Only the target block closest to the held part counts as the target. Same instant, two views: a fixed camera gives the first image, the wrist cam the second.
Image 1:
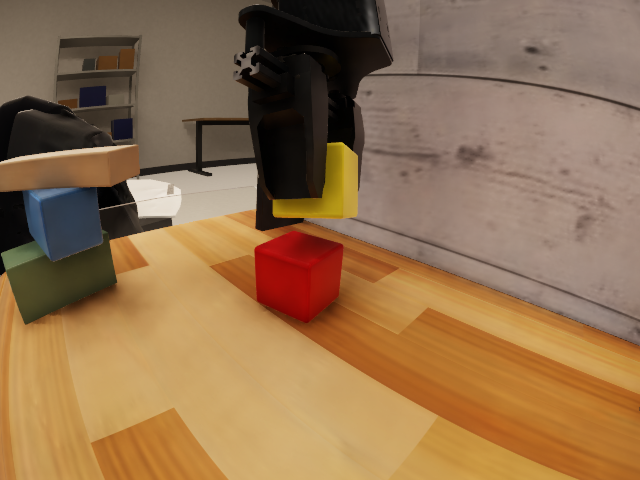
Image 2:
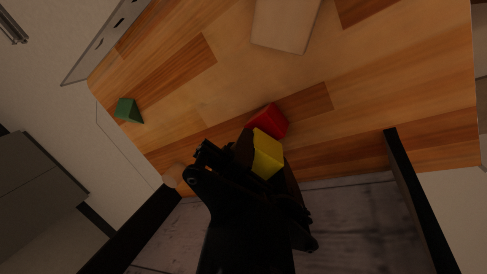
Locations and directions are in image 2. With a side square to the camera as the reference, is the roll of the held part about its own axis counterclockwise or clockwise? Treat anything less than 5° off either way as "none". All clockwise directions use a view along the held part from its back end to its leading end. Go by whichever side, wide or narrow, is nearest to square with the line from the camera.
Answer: clockwise

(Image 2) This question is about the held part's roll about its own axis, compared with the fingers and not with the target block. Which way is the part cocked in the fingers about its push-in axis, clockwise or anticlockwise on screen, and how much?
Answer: anticlockwise, 6°

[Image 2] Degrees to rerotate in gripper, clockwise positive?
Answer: +6°

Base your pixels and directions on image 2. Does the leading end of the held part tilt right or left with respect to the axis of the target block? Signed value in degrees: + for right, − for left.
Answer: -14

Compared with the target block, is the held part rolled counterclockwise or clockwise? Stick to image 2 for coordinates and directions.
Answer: counterclockwise

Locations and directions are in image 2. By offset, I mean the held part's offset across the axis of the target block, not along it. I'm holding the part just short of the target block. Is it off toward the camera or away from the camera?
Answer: It's off away from the camera.

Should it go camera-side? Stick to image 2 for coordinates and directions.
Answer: Yes.

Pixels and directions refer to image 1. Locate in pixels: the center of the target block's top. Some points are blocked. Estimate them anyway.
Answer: (300, 244)

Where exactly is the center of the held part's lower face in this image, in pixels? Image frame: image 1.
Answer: (317, 217)

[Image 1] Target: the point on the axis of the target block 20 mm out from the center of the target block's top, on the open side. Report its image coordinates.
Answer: (302, 200)

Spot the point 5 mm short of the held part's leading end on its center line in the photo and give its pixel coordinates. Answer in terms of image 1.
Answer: (318, 205)

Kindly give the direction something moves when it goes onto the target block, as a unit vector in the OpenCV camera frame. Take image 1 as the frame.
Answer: [-0.06, 0.93, 0.35]

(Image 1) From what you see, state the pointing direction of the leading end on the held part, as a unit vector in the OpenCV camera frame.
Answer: [-0.01, 0.99, 0.11]

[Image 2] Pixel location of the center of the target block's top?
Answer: (263, 132)

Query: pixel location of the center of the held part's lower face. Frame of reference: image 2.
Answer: (259, 145)

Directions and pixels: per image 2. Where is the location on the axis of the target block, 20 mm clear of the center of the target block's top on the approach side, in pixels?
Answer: (257, 143)

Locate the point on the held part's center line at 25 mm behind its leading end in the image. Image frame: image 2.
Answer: (258, 164)

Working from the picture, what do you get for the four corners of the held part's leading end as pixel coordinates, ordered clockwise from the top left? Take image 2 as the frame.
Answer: (255, 126), (282, 143), (262, 162), (236, 147)

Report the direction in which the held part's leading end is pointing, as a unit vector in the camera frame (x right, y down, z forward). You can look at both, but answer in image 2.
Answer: [0.10, -0.57, 0.82]

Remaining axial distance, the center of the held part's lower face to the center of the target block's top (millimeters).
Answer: 12.6 mm

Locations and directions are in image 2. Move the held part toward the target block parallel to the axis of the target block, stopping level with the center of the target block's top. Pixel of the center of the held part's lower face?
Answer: (262, 138)

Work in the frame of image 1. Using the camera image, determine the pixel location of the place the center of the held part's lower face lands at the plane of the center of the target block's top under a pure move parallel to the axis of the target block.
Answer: (316, 244)
